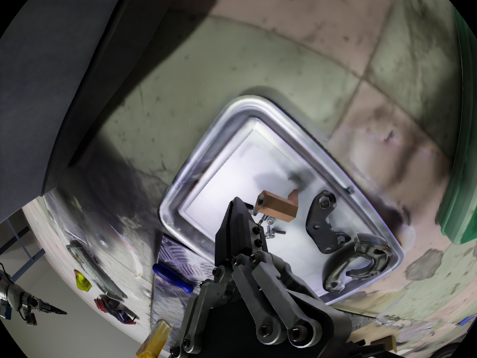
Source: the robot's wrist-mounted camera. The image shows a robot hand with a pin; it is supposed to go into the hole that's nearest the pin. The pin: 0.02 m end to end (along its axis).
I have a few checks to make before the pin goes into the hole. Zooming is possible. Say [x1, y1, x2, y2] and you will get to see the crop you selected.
[200, 150, 300, 250]
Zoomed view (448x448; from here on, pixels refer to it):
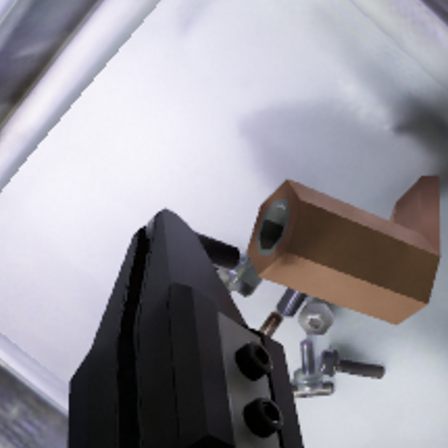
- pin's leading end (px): (233, 258)
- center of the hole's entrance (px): (272, 227)
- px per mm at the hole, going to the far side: 2.2
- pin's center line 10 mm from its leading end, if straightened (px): (188, 242)
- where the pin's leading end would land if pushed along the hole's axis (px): (247, 264)

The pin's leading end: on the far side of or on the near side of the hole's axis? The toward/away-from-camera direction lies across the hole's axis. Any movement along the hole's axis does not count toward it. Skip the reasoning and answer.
far side

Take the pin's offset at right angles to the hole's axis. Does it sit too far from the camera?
Yes.

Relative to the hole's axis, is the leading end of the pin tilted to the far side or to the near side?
far side
